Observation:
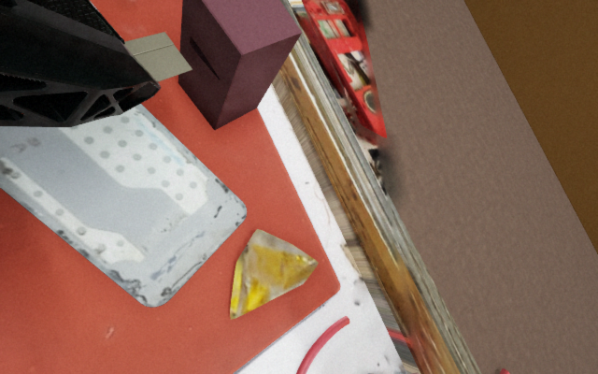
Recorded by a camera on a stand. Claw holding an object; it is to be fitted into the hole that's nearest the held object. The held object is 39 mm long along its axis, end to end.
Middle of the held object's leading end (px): (178, 51)
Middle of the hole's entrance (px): (204, 59)
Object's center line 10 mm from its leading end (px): (157, 57)
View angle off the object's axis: 66 degrees
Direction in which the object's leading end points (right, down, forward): [0.66, -0.55, 0.51]
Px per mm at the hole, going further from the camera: 0.9
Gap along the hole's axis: 12 mm
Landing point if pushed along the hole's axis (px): (201, 44)

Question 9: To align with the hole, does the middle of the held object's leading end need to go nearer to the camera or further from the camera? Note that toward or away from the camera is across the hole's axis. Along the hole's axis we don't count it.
Further

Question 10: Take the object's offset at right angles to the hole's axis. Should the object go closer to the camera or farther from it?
Farther
